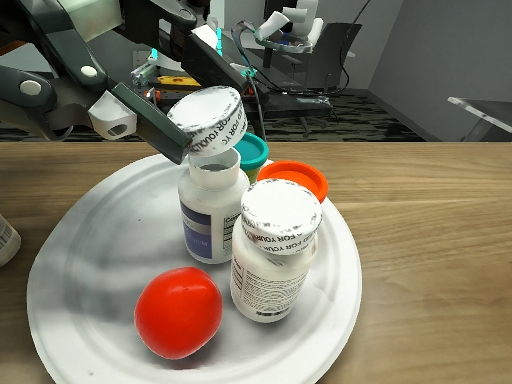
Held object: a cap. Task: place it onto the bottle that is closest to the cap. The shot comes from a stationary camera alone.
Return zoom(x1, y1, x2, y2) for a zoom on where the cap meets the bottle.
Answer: zoom(150, 90, 270, 210)
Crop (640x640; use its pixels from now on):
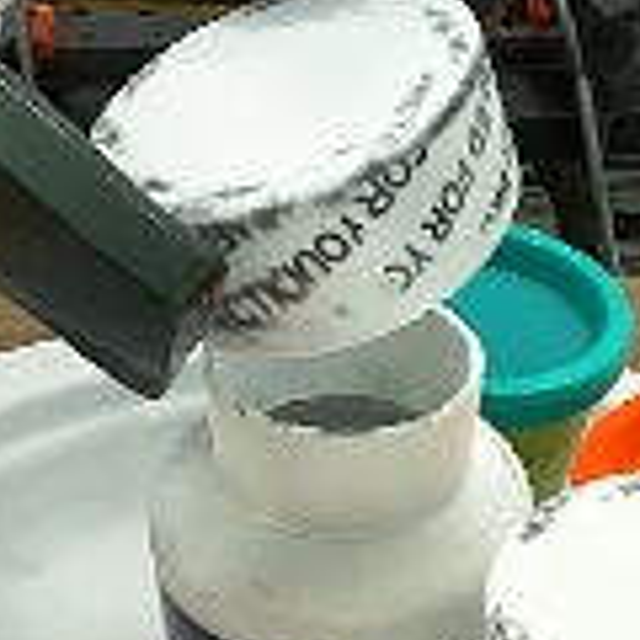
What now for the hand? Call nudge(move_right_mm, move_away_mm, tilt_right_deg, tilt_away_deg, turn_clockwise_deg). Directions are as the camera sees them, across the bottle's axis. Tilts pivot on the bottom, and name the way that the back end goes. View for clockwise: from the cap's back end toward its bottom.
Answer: nudge(-0.2, 0.1, 21, 6, 0)
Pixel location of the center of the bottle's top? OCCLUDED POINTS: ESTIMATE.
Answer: (344, 352)
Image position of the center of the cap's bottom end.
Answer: (344, 236)
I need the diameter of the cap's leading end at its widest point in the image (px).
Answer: 371 px
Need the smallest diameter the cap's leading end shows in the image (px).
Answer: 207 px
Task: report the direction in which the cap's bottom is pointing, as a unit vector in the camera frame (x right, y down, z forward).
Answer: [0.24, 0.62, 0.75]
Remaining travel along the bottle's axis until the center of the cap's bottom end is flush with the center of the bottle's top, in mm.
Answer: 14.2 mm
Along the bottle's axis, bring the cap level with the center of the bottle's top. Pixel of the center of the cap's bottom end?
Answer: (345, 353)
